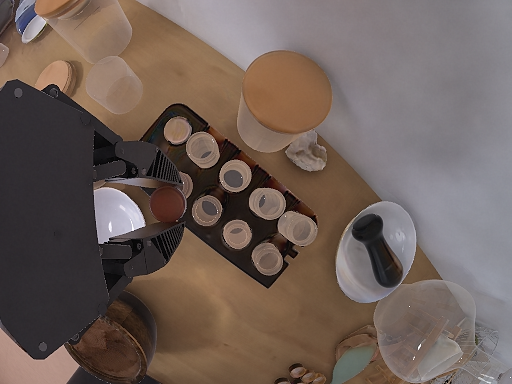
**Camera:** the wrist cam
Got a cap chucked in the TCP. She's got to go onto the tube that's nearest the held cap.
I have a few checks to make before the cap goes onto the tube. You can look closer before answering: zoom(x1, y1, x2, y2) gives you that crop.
zoom(140, 150, 250, 260)
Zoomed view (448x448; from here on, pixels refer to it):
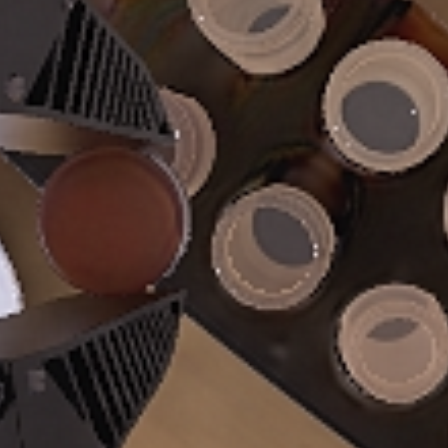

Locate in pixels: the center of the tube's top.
(129, 144)

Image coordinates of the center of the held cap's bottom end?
(119, 218)

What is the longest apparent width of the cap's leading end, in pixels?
149 px

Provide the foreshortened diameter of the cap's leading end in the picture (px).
143 px

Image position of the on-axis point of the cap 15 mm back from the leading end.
(108, 221)

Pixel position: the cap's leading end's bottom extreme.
(120, 292)

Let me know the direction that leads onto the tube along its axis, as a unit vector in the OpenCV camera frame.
[-0.13, -0.01, 0.99]

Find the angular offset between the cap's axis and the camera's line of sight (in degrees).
8°

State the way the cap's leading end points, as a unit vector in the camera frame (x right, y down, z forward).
[-0.24, 0.00, 0.97]

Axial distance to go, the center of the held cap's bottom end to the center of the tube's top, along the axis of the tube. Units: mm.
Hard to tell from nearly end-on: probably 10 to 32 mm. A look from the side would help.

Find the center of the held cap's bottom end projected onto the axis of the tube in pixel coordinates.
(113, 143)

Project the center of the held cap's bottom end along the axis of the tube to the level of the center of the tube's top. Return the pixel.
(135, 214)

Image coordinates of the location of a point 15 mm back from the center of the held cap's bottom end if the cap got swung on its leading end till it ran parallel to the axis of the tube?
(100, 223)

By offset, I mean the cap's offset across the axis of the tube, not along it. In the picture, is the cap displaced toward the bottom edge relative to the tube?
Yes

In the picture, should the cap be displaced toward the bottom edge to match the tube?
No

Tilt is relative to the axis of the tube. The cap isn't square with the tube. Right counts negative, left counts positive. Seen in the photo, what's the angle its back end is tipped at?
-7°

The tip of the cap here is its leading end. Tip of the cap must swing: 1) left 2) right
2
